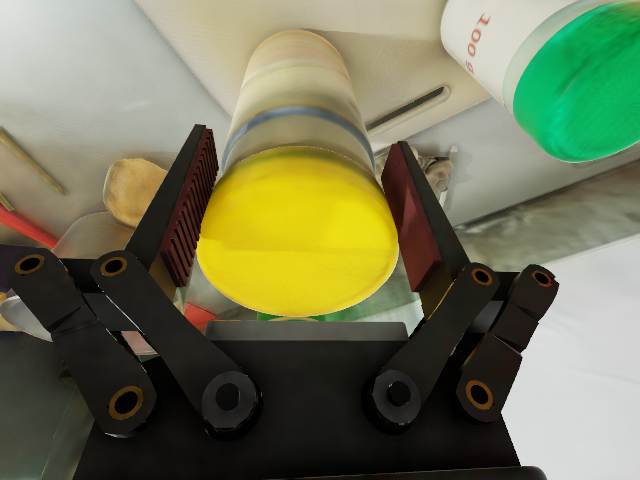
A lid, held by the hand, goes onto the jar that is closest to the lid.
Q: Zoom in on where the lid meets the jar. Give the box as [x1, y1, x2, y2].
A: [140, 70, 470, 400]
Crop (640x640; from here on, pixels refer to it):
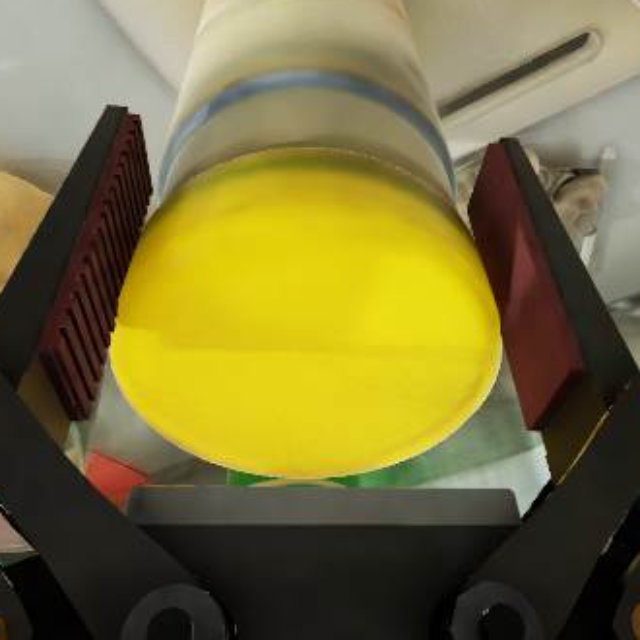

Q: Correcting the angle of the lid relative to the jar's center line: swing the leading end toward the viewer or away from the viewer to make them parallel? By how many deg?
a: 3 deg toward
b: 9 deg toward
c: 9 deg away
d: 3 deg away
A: a

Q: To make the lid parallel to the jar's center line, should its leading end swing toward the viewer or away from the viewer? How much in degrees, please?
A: toward, 3 deg

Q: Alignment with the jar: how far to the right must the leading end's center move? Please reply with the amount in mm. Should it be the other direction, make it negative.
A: 0.4

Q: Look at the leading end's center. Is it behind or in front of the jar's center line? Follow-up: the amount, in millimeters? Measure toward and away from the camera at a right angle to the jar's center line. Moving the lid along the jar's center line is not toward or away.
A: behind, 1.2 mm

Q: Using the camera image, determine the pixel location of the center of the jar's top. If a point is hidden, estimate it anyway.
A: (311, 278)

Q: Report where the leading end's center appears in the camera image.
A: (310, 304)

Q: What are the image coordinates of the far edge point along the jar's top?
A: (313, 373)

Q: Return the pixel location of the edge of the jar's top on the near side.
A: (308, 136)

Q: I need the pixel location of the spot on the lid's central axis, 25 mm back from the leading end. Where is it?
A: (310, 376)

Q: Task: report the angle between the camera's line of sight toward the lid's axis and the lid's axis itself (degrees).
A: 43 deg

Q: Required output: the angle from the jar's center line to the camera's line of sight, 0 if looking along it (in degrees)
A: 43 deg

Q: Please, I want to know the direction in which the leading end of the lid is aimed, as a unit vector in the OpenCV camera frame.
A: [-0.05, -0.71, 0.70]

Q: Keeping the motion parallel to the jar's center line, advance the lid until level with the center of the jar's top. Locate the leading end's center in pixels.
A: (309, 281)
